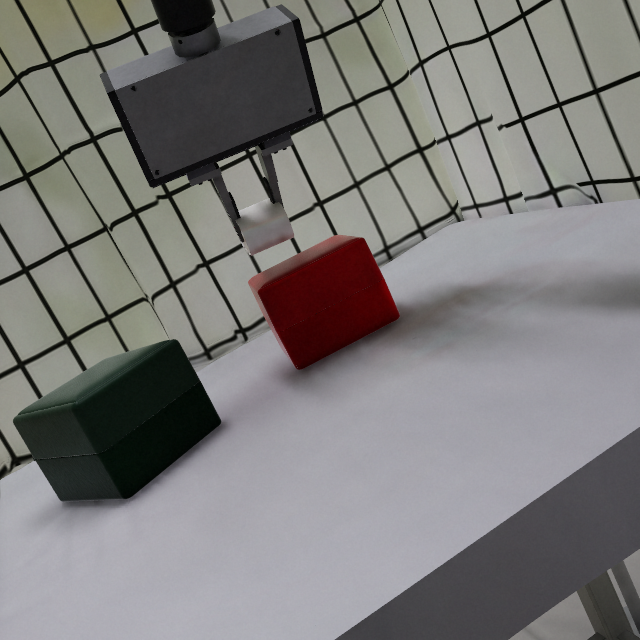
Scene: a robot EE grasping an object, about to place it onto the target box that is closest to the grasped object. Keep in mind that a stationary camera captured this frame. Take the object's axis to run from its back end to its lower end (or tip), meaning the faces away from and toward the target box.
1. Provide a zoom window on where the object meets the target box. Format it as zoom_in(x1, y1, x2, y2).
zoom_in(150, 140, 400, 390)
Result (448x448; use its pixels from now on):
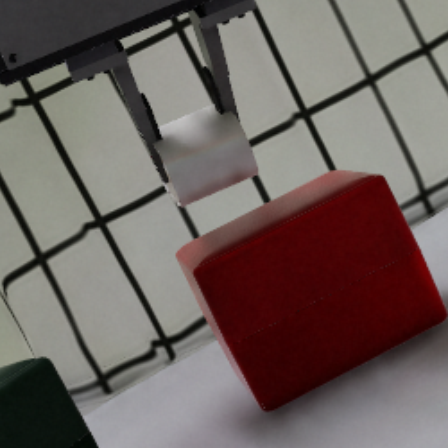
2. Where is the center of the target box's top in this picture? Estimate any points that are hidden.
(269, 210)
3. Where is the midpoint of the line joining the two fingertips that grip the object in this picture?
(201, 158)
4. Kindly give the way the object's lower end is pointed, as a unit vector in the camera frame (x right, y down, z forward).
[0.34, 0.87, 0.35]
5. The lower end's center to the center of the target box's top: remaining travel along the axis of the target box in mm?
22.5 mm
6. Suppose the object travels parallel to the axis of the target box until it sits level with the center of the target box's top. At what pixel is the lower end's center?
(231, 224)
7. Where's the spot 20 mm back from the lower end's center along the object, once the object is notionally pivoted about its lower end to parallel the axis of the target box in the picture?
(194, 150)
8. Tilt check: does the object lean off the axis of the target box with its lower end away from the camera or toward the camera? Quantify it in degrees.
9 degrees away
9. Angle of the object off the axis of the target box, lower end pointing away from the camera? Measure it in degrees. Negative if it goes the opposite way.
9
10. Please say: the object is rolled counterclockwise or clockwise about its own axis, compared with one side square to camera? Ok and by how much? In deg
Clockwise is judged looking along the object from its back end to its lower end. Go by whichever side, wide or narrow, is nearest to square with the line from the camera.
6 degrees counterclockwise
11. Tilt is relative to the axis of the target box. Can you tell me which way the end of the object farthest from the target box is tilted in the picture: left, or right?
Right
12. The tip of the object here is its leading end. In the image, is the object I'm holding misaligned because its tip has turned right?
No
